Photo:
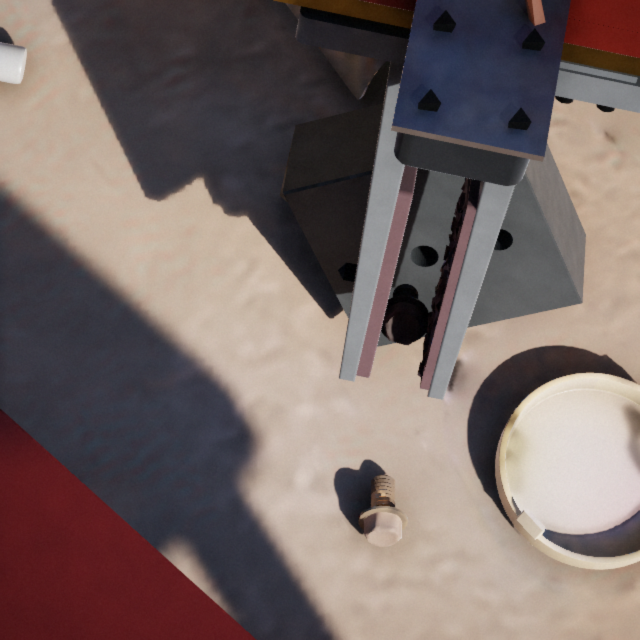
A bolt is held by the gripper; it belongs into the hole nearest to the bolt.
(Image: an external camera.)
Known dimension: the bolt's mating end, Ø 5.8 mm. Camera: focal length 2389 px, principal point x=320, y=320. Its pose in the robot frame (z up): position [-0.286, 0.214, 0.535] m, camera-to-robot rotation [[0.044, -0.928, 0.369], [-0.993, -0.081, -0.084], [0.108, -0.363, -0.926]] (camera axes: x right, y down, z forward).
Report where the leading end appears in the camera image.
x=405, y=294
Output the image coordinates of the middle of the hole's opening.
x=424, y=256
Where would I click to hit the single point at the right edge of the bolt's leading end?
x=418, y=295
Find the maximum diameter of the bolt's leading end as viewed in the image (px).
26 px
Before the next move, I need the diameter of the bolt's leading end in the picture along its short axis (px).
23 px
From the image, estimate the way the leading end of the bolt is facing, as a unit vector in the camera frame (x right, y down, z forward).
[0.06, -0.42, 0.90]
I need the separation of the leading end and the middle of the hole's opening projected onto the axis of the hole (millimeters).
10 mm
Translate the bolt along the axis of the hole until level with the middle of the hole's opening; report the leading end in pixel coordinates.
x=409, y=264
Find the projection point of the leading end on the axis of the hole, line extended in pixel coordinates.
x=420, y=286
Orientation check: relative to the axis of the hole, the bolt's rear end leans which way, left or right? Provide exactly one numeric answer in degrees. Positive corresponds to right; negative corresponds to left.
+1
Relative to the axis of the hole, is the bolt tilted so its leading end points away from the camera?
Yes
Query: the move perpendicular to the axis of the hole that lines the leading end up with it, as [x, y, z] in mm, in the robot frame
[1.0, -2.9, 3.1]
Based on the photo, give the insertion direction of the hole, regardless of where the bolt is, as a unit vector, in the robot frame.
[0.91, -0.12, -0.41]
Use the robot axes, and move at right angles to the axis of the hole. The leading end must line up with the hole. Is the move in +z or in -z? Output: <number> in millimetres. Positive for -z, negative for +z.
-3
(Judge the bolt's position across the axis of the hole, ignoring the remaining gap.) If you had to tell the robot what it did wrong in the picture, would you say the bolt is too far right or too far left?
I'd say it's too far left.
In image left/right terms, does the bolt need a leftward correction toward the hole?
No
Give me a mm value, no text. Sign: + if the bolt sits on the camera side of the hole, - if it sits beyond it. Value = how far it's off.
-3
